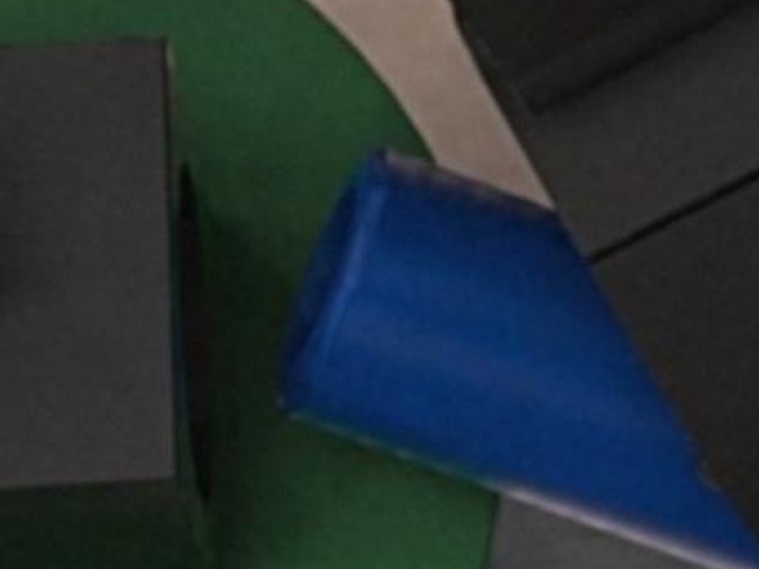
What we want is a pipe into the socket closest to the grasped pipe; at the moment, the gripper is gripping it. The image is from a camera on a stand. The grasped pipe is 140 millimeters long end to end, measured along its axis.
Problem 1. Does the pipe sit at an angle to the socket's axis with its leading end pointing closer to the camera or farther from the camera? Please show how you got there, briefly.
If it were straight, the pipe would be seen about 87° from end-on
It's seen about 98° from end-on
Its rear end leans 98 - 87 = 11° farther from the camera, so its leading end points closer to the camera
=> Closer
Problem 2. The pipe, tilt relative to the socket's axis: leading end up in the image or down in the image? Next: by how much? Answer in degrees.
Up, 23°
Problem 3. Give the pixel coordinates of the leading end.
(321, 275)
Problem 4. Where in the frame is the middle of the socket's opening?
(194, 335)
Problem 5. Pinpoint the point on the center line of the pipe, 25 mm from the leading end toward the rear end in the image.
(599, 376)
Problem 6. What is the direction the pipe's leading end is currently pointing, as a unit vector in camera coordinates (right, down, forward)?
[-0.93, -0.35, -0.13]
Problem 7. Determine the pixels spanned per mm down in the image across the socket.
12.0
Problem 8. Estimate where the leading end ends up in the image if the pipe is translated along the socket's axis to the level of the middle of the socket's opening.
(189, 284)
